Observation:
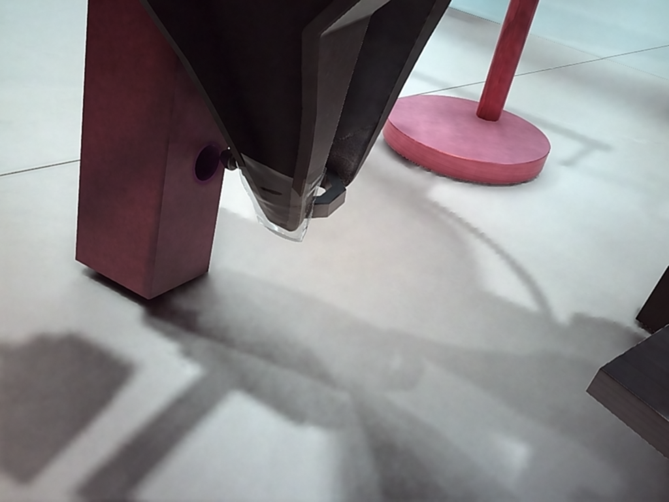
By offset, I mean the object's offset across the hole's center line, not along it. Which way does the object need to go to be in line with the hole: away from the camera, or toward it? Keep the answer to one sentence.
It needs to go toward the camera.

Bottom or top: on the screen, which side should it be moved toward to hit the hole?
bottom

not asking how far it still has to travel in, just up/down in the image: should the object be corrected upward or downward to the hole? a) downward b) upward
a

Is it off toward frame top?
Yes
